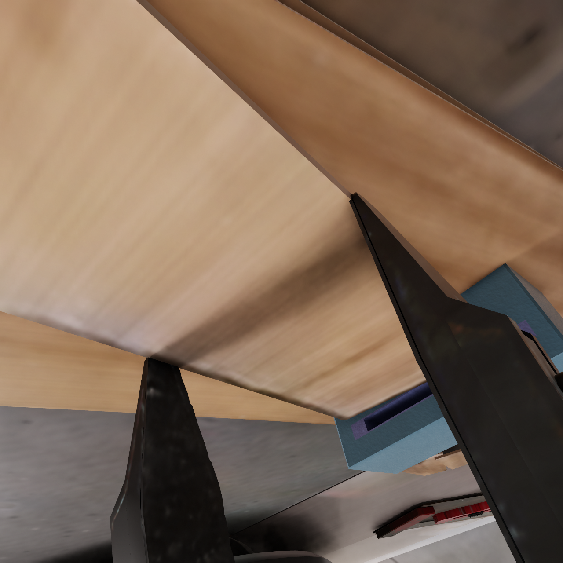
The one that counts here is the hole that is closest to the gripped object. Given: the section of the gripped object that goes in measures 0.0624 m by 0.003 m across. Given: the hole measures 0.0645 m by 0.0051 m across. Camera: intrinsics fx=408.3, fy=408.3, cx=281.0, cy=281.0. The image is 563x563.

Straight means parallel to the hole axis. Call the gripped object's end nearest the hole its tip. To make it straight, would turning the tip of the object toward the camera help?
Yes
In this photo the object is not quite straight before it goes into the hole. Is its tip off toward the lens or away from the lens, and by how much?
Away from the lens, 5°
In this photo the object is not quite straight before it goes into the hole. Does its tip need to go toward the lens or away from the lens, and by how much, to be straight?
Toward the lens, 5°
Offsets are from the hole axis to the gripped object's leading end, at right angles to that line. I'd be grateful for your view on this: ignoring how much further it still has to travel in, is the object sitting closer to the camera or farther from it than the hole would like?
closer
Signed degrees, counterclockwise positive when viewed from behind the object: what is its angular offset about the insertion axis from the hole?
-3
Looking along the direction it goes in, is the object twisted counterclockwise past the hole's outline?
No.
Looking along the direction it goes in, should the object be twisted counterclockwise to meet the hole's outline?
Yes.
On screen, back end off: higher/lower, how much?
Higher, 5°
